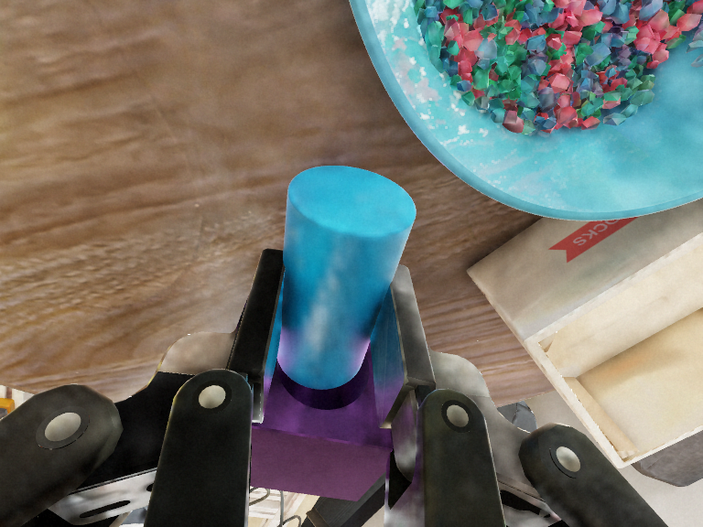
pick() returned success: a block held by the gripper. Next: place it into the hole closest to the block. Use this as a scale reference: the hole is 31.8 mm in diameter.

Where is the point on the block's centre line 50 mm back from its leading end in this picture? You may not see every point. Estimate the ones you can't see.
x=346, y=230
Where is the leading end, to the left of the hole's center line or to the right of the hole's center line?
Left
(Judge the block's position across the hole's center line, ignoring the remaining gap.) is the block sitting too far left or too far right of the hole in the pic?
too far left
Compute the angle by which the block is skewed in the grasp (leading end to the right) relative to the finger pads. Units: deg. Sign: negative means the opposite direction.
0
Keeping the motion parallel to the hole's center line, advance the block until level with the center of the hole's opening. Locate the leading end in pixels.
x=317, y=357
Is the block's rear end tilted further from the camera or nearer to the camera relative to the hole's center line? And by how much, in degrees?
0°
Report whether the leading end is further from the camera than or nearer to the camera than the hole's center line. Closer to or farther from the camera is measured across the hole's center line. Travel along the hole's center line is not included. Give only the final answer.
Further
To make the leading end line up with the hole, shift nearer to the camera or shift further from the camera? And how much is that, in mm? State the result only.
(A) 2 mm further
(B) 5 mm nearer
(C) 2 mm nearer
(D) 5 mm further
C
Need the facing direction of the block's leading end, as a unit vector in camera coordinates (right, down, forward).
[-0.18, 0.74, 0.64]
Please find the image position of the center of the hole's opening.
x=324, y=363
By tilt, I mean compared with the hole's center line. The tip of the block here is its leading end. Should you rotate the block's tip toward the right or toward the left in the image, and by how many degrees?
Toward the left, 4°
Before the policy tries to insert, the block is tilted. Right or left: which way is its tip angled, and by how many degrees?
Right, 4 degrees
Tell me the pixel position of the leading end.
x=320, y=349
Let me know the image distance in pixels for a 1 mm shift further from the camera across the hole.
2.6
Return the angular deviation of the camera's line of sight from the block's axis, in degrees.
35°
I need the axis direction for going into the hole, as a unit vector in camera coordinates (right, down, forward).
[-0.25, 0.72, 0.65]
